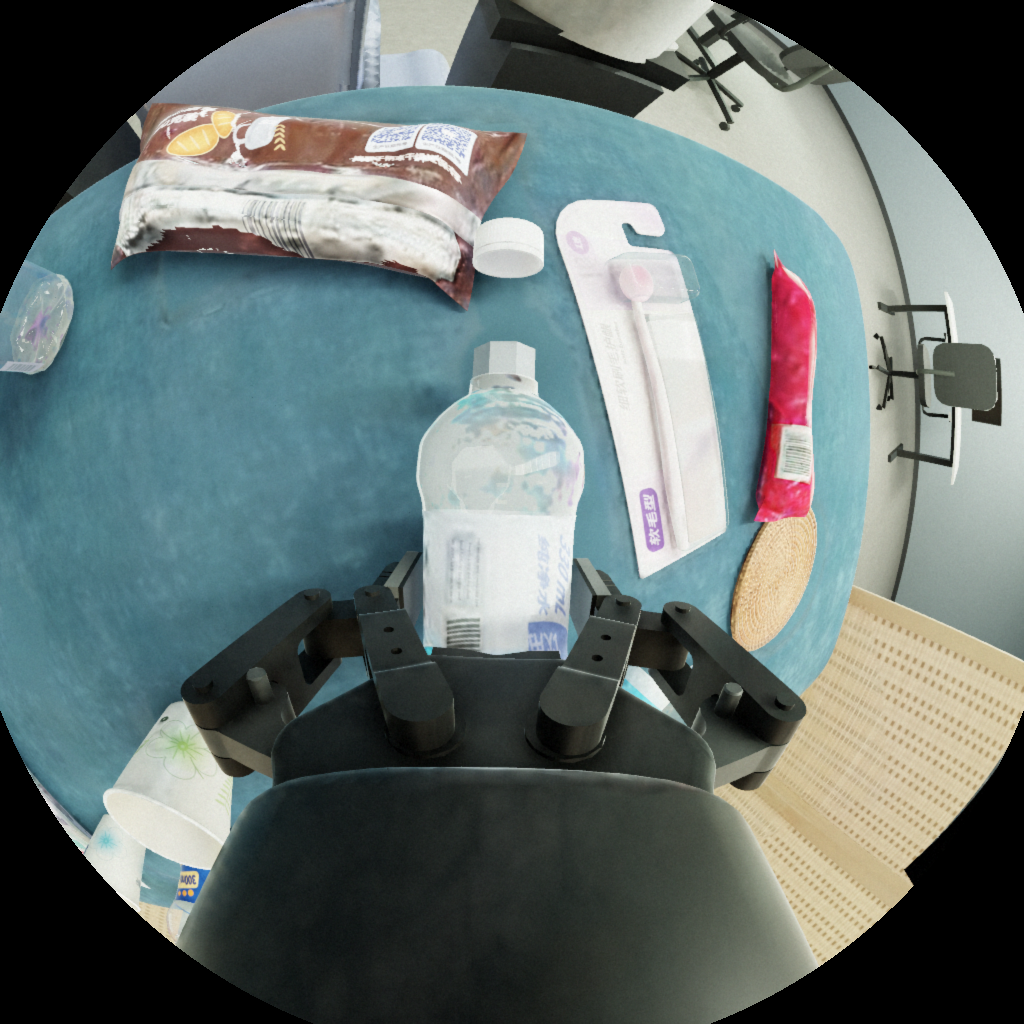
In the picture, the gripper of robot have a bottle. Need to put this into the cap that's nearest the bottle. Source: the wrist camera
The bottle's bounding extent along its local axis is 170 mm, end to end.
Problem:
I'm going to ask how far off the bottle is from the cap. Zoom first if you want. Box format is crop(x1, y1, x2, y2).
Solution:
crop(250, 120, 710, 580)
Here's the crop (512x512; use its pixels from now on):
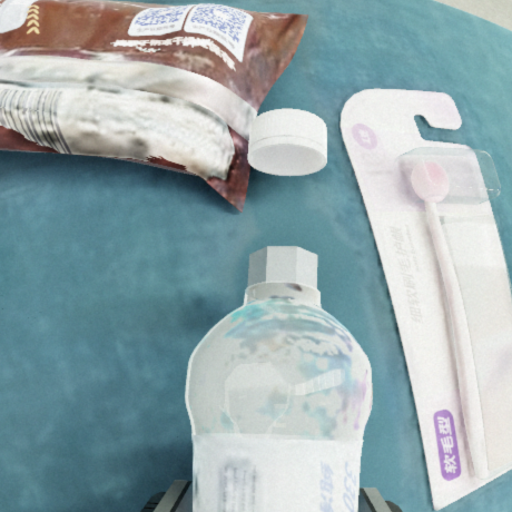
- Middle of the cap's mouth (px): [287, 161]
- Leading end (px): [284, 259]
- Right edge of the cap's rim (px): [323, 162]
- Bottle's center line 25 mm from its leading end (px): [281, 327]
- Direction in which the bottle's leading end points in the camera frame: [0.03, -1.00, -0.02]
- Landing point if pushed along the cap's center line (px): [287, 153]
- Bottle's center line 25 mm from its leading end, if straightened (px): [281, 329]
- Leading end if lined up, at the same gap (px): [283, 263]
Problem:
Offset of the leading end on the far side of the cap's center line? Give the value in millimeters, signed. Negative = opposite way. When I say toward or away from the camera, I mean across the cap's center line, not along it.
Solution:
-7.1
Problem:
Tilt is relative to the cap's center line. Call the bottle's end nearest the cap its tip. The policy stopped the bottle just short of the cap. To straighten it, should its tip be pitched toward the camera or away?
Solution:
Its tip should be pitched toward the camera.
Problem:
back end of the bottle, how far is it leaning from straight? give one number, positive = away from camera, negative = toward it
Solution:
-10°
